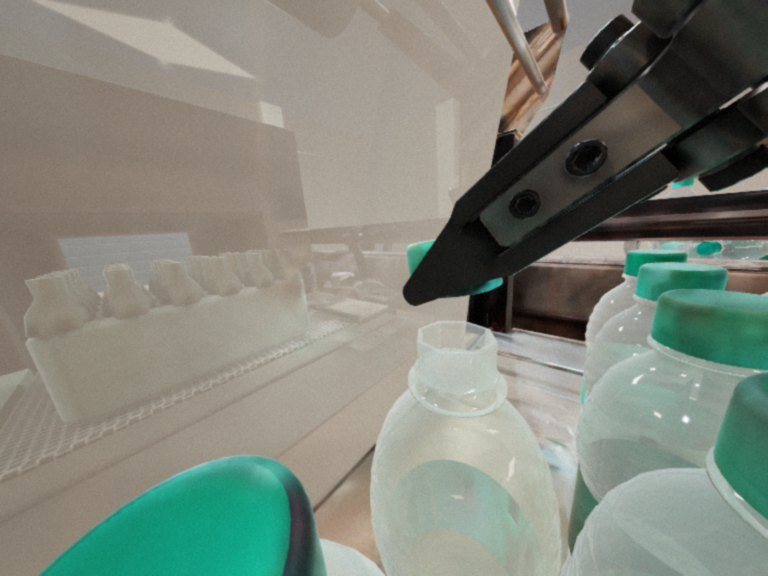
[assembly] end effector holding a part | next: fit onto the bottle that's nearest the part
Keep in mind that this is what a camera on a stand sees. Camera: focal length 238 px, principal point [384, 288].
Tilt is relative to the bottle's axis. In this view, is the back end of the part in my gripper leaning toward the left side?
Yes

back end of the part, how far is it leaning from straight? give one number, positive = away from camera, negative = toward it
+2°

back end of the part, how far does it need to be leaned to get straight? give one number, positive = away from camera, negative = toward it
-2°

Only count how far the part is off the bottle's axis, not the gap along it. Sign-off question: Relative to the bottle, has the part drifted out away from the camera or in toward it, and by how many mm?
Out away from the camera, 12.2 mm

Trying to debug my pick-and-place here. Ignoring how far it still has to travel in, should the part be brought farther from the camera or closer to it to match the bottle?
Closer

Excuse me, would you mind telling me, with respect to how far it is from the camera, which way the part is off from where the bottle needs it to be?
Too far from the camera
